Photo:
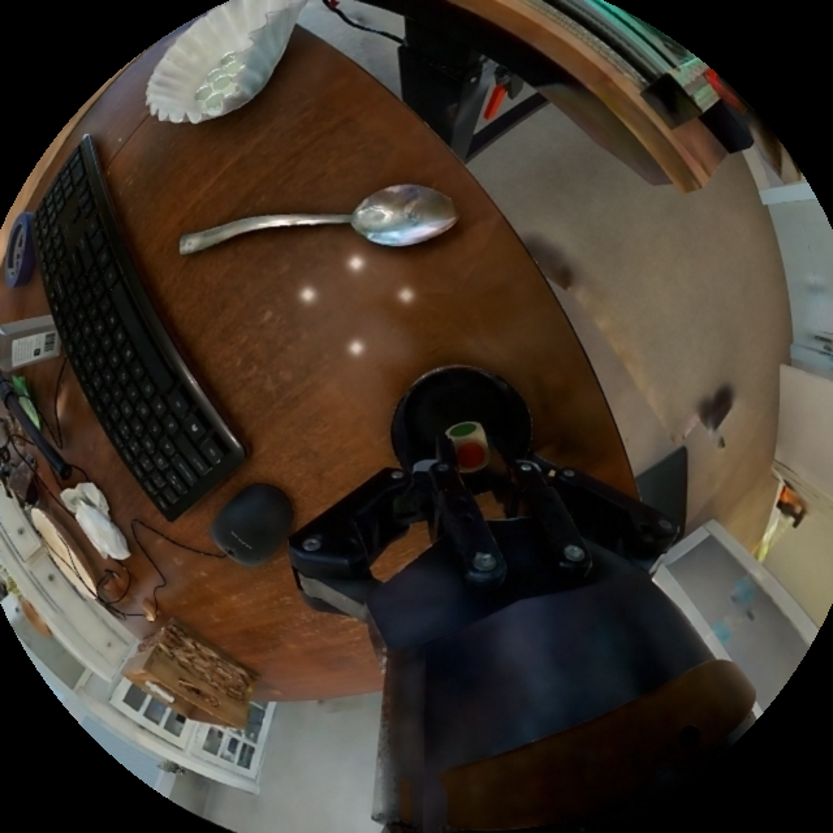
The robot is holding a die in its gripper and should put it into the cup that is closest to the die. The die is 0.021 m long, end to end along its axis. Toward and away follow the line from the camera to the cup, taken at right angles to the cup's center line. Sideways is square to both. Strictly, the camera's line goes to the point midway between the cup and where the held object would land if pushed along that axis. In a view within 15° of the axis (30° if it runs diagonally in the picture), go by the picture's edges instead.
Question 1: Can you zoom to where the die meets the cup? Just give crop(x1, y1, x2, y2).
crop(300, 290, 580, 570)
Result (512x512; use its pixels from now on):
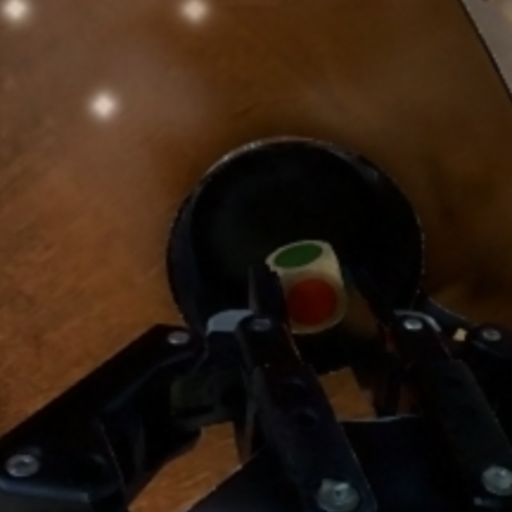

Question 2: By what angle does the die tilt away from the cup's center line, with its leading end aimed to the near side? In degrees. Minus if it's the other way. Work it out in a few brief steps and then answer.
If it were straight, the die would be seen about 24° from end-on
It's seen about 25° from end-on
Its rear end leans 25 - 24 = 1° to the far side, so its leading end points to the near side
=> 1

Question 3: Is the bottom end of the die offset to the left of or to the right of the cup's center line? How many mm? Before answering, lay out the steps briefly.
Leading end at (300, 271), cup at (299, 268)
Gap along the axis ≈ 1.8 mm
Pushed straight in, it lands at (300, 269)
Its miss has a component of 0.5 px right
Scale that way ≈ 3.13 px/mm
Offset = 0.5 / 3.13 = 0.2 mm
=> 0.2 mm right

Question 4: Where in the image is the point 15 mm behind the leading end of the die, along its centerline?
(307, 292)

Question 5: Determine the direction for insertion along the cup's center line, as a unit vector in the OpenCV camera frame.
[0.00, -0.32, 0.95]

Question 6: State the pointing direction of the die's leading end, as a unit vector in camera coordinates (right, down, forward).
[0.01, -0.34, 0.94]

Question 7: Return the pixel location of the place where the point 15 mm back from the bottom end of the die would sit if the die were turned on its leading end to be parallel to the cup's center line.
(308, 291)
